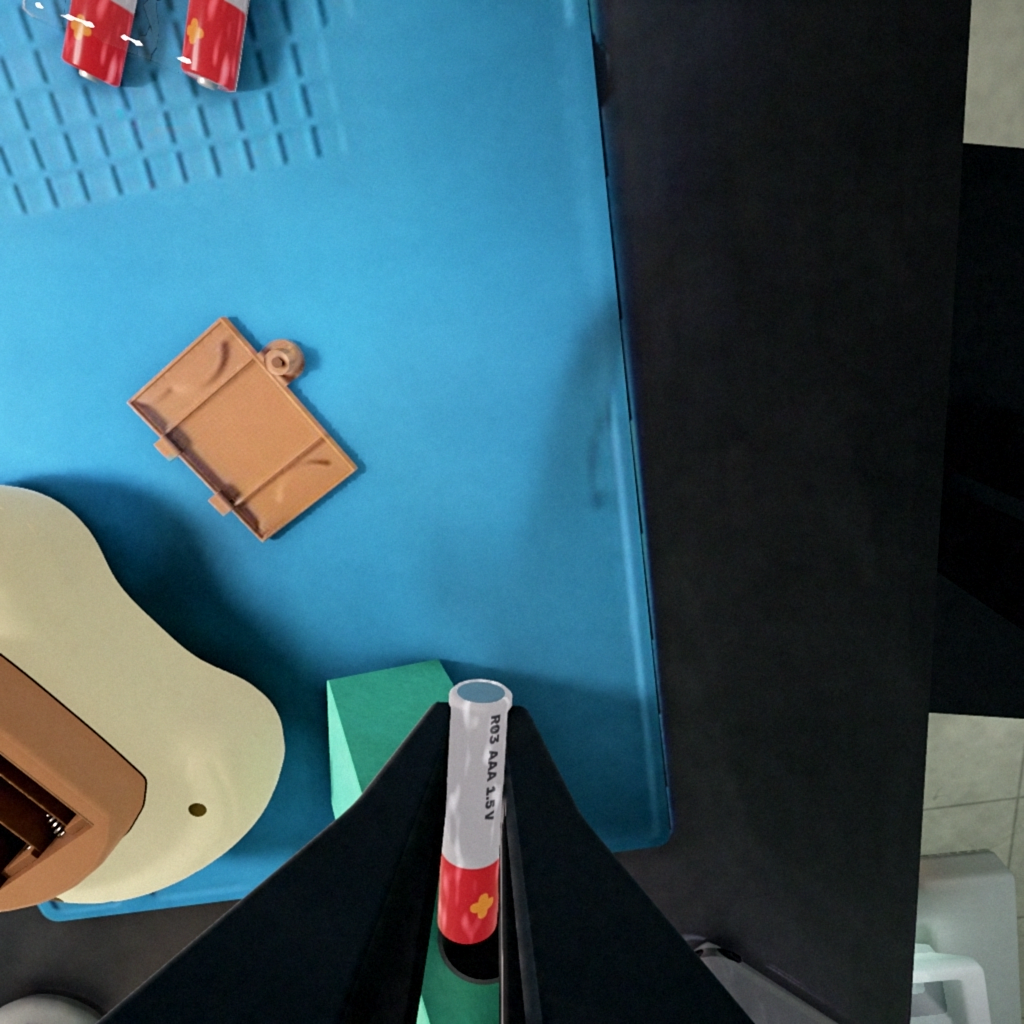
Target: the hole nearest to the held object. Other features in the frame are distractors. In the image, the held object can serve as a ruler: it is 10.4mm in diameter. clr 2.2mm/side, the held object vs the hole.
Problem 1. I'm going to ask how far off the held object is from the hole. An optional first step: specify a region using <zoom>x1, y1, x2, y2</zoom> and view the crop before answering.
<zoom>290, 690, 610, 1010</zoom>
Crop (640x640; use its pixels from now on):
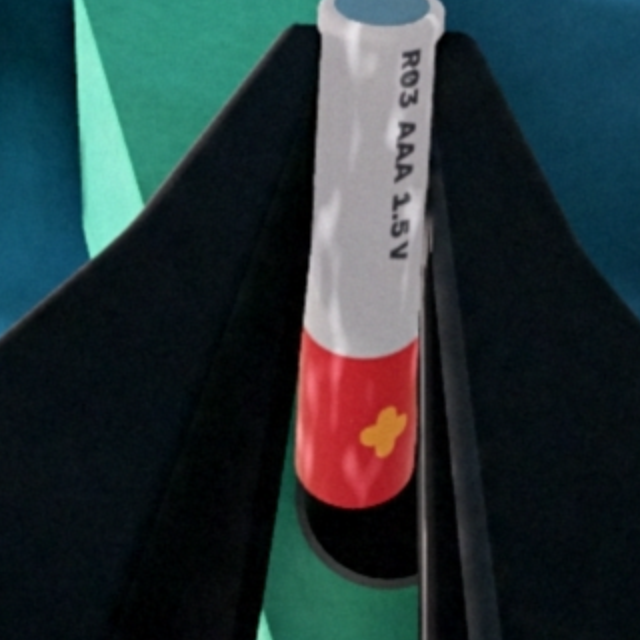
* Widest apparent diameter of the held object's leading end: 116 px
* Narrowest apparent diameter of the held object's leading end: 94 px
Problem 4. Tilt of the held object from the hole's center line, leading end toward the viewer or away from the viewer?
Toward
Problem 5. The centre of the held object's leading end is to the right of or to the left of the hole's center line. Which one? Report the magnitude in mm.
3.1 mm left
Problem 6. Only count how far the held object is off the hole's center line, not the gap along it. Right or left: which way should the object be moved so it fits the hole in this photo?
right
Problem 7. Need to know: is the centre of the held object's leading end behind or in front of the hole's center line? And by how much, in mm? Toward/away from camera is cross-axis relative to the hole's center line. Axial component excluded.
0.2 mm in front
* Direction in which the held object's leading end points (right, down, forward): [-0.06, 0.99, 0.15]
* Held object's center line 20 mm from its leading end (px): (366, 266)
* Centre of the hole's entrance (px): (387, 491)
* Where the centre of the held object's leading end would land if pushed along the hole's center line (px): (352, 490)
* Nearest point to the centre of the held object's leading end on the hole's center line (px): (389, 474)
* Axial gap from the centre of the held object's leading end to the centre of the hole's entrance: 2.1 mm
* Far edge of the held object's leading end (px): (357, 429)
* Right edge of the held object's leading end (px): (411, 477)
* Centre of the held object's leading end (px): (353, 474)
